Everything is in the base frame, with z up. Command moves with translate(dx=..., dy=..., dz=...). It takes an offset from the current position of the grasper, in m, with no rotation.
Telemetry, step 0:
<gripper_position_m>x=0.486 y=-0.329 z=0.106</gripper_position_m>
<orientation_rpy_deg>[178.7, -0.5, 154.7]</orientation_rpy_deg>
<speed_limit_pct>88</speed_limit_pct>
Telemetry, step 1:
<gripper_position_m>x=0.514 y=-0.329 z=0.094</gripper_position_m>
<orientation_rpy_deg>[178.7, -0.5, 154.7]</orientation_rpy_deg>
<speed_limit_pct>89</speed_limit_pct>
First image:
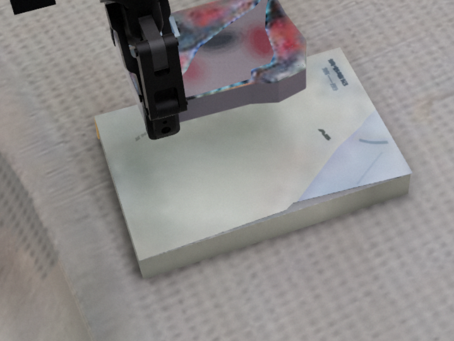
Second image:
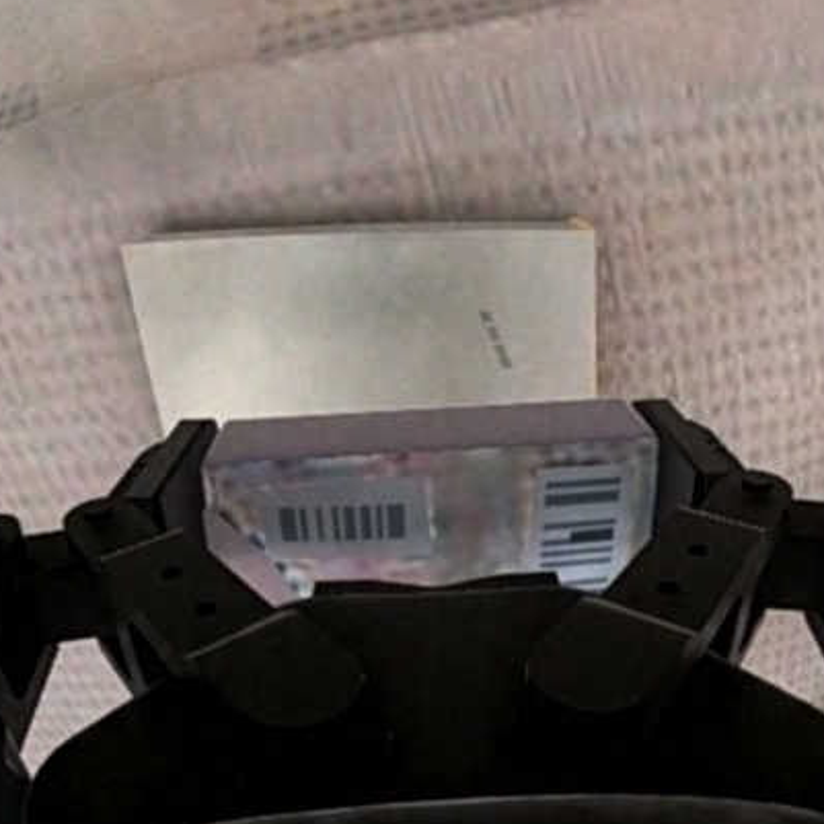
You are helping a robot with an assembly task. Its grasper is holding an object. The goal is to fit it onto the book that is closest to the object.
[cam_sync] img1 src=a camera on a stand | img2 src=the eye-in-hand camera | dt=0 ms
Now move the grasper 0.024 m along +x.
translate(dx=0.024, dy=0.000, dz=0.000)
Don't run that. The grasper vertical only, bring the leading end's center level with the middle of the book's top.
translate(dx=0.000, dy=0.000, dz=-0.075)
